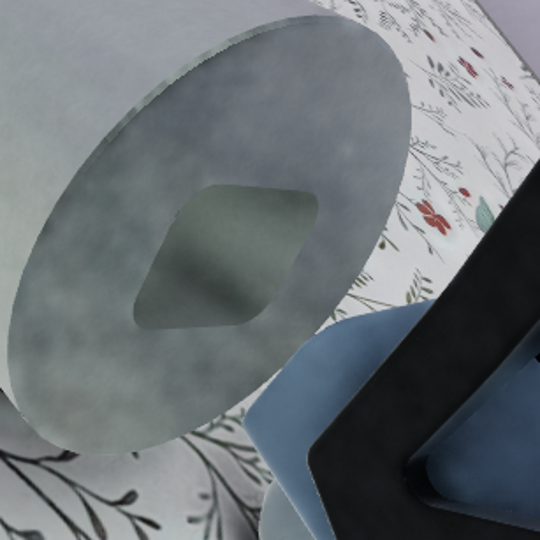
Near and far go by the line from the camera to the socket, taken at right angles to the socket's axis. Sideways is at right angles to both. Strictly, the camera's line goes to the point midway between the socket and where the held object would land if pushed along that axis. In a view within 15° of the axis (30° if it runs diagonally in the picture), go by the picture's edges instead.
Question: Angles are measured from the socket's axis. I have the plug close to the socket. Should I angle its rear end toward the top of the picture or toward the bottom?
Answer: Top
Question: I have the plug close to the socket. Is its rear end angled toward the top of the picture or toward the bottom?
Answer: Bottom
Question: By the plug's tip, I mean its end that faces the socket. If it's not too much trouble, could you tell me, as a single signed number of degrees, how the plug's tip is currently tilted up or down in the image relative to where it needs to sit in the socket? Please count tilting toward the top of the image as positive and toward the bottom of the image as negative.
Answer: +13°
